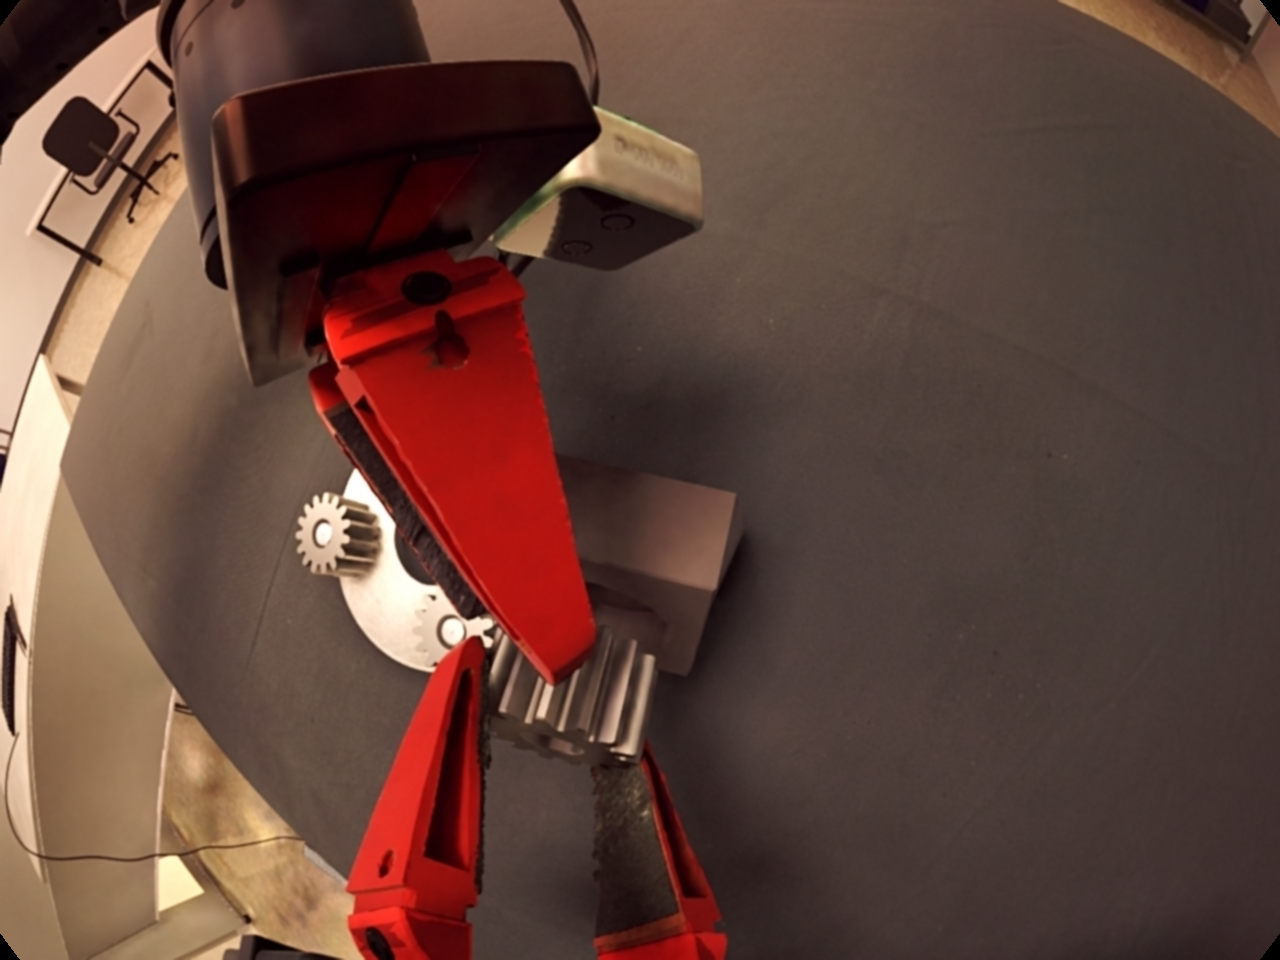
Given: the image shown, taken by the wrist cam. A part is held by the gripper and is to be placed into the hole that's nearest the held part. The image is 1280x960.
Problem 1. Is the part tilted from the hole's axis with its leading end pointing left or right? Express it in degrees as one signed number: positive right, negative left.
-3.4
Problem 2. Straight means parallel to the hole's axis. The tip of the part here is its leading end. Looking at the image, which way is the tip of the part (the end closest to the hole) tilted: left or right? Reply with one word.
left
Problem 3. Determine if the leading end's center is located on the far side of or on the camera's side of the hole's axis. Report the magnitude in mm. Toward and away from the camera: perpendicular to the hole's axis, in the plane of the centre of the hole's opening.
Camera's side, 20.3 mm
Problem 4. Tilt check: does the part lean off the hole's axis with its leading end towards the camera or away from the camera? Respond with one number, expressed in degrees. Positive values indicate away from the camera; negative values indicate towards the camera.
3.6
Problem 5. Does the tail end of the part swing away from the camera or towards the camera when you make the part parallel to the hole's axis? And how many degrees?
Away, 3.6°
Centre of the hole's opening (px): [599, 618]
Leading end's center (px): [577, 652]
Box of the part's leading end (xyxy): [499, 610, 658, 685]
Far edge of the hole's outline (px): [590, 641]
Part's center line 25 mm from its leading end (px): [551, 743]
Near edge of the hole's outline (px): [610, 588]
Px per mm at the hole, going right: 3.3
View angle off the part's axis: 67.8°
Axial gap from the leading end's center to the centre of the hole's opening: 19.6 mm
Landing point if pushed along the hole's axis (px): [600, 588]
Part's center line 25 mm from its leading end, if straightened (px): [545, 742]
